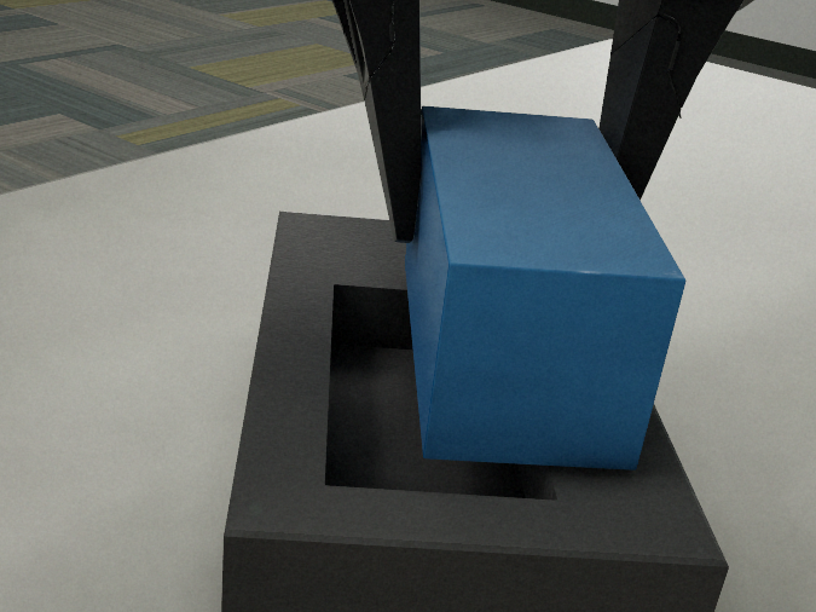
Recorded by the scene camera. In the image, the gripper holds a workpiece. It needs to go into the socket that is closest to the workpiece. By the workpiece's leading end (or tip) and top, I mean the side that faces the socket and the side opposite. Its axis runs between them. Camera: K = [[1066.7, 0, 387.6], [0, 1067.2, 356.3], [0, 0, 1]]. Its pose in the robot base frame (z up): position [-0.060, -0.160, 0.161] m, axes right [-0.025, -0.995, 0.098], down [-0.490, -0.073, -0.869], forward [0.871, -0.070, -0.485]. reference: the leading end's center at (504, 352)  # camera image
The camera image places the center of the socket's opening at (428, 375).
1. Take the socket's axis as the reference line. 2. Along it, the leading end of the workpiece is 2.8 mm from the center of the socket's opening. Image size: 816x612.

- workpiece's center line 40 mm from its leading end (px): (533, 178)
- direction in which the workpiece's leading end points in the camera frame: [-0.09, 0.85, 0.52]
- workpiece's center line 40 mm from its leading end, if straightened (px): (534, 176)
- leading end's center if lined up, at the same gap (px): (430, 364)
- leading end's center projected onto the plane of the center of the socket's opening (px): (502, 363)

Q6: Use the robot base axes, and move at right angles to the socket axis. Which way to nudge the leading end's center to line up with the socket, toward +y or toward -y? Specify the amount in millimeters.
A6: +y, 16.6 mm

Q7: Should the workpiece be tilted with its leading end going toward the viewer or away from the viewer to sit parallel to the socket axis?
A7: toward

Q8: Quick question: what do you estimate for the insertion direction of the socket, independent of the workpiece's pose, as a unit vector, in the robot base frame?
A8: [0.00, 0.00, -1.00]

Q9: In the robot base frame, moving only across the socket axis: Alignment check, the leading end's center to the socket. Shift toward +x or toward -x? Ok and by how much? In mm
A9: -x, 7.8 mm

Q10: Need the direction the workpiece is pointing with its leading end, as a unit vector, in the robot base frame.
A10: [0.04, -0.01, -1.00]

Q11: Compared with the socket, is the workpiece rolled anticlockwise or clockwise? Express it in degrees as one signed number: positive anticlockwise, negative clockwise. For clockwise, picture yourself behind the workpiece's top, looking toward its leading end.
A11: 0

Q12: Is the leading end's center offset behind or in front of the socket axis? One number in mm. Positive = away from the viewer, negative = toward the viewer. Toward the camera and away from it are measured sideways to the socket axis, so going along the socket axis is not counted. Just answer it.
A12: 10.4

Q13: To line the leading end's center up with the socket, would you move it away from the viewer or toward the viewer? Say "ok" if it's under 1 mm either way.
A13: toward

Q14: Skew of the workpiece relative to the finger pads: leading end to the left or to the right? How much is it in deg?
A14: right, 1°
